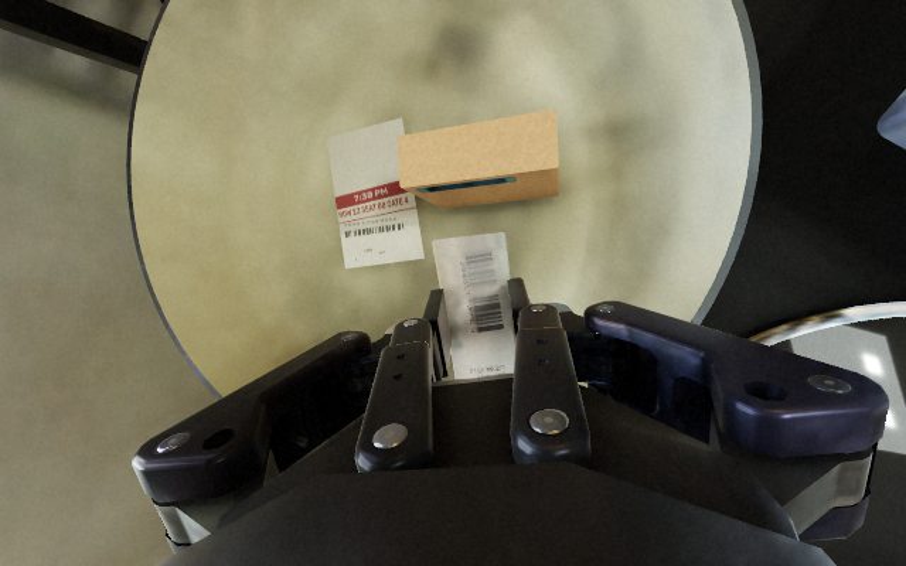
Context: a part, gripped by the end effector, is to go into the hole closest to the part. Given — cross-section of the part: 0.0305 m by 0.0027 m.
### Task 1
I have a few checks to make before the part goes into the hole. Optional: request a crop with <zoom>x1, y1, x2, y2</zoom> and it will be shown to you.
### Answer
<zoom>320, 110, 630, 420</zoom>
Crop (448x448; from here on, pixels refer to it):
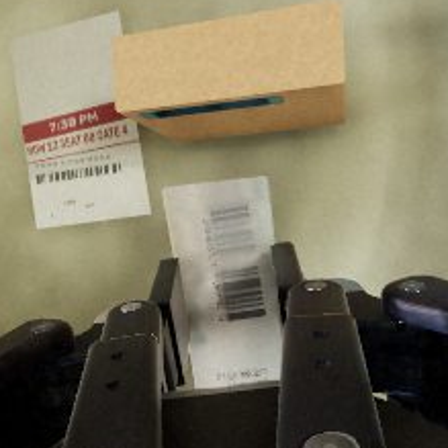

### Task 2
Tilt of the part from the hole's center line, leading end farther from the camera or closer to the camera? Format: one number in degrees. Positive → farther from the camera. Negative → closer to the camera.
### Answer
-6

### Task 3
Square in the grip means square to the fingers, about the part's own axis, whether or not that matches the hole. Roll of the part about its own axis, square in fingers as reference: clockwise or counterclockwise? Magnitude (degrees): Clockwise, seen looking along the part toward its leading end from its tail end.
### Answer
Counterclockwise, 2 degrees

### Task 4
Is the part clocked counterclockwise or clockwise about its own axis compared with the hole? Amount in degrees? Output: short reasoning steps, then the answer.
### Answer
Across its leading end, its midline runs from (162, 187) to (266, 173)
Matched to the hole, that would run from (164, 186) to (266, 173)
So it's rolled about 10° clockwise
Answer: Clockwise, 10 degrees

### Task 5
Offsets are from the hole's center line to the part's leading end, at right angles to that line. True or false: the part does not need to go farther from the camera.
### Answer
False

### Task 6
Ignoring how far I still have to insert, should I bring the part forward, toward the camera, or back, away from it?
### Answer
I should bring it back.

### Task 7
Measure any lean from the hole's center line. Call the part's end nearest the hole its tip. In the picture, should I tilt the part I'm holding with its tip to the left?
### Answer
No

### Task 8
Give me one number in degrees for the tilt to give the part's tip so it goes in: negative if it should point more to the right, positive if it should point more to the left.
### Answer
-4°
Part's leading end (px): (214, 180)
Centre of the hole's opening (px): (209, 108)
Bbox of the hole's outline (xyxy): [149, 97, 271, 118]
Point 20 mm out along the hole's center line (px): (213, 174)
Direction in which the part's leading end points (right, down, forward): [-0.13, -0.98, -0.12]
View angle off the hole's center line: 77 degrees

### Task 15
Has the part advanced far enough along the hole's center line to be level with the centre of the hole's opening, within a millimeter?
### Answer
No
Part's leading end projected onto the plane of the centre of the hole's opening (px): (209, 100)
